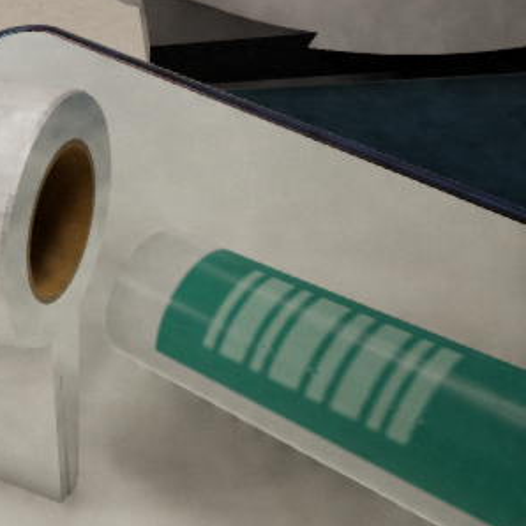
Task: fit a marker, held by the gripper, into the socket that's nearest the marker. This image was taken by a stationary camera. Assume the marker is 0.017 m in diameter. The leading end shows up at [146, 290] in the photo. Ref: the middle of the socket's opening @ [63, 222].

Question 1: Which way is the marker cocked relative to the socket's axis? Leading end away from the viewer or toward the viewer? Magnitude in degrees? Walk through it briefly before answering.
If it were straight, the marker would be seen about 75° from end-on
It's seen about 62° from end-on
Its back end leans 75 - 62 = 13° toward the viewer, so its leading end points away from the viewer
So: away, 13 degrees

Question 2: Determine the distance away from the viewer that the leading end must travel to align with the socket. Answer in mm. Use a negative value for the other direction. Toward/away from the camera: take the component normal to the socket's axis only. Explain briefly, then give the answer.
Leading end at [146, 290], socket at [63, 222]
Gap along the axis ≈ 11.2 mm
Pushed straight in, it lands at [63, 270]
Its miss has a component of 10.0 px away from the viewer
Scale that way ≈ 2.72 px/mm
Offset = 10.0 / 2.72 = 3.7 mm
So: -3.7

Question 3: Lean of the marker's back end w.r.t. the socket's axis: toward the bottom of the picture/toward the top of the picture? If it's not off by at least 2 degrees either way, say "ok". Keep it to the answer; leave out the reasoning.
down

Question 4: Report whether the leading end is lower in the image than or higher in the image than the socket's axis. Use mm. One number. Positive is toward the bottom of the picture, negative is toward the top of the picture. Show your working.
Leading end at [146, 290], socket at [63, 222]
Gap along the axis ≈ 11.2 mm
Pushed straight in, it lands at [63, 270]
Its miss has a component of 47.8 px toward the bottom of the picture
Scale that way ≈ 7.65 px/mm
Offset = 47.8 / 7.65 = 6.2 mm
So: 6.2

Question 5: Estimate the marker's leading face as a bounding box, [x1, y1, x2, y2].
[102, 226, 188, 351]

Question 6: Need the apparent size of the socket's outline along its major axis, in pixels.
153 px

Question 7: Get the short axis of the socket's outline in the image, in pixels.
55 px

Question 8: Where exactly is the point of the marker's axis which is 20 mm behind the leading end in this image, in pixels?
[300, 362]

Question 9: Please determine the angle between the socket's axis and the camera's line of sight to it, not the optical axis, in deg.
69 degrees

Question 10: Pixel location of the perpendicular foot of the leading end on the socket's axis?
[149, 239]
